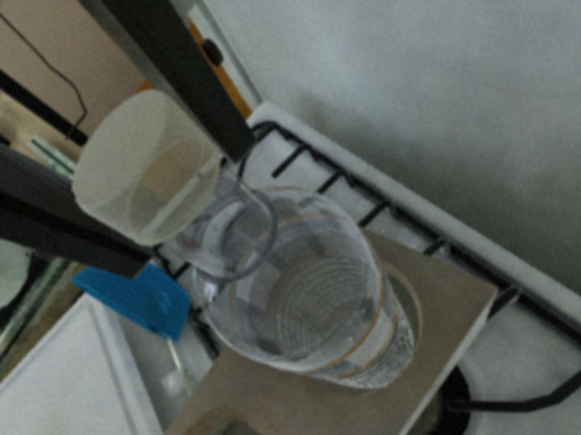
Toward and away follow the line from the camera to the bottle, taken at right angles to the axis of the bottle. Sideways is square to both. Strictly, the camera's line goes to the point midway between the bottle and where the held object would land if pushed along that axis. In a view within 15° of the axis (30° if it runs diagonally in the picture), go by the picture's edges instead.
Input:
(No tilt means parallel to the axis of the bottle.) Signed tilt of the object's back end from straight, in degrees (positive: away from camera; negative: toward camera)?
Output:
+2.6°

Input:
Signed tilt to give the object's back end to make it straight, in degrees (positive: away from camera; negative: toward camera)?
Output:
-2.6°

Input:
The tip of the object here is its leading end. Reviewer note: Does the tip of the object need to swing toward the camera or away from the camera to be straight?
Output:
The tip needs to swing 2.6° away from the camera.
